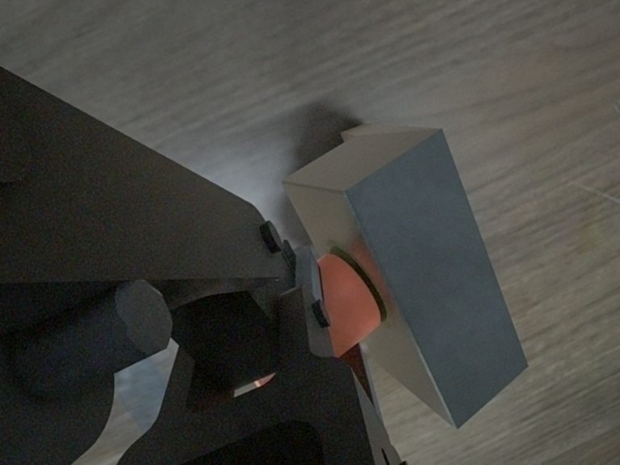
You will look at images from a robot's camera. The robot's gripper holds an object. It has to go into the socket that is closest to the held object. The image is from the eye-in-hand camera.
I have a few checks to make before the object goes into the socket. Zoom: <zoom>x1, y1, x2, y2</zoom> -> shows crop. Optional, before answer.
<zoom>300, 220, 440, 360</zoom>
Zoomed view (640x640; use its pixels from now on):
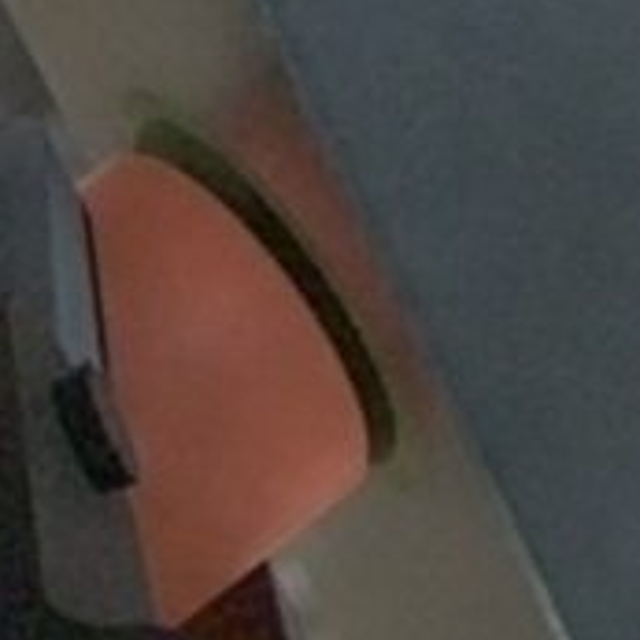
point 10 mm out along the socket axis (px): [134, 381]
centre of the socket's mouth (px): [259, 291]
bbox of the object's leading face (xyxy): [107, 151, 370, 486]
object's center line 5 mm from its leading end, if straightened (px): [168, 365]
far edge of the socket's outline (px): [217, 321]
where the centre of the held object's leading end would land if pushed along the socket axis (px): [268, 293]
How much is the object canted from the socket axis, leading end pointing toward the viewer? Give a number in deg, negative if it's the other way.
-4
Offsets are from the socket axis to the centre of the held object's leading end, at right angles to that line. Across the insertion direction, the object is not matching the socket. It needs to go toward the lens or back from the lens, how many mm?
Back from the lens, 1.6 mm.
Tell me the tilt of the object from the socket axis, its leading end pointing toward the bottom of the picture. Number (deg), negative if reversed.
-1
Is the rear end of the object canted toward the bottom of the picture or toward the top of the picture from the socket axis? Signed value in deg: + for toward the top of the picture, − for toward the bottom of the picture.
-1
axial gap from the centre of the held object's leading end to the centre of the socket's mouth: 2.9 mm
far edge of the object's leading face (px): [184, 354]
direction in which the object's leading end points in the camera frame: [0.79, -0.52, 0.32]
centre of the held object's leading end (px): [232, 319]
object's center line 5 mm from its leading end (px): [170, 365]
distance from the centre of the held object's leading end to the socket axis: 1.6 mm
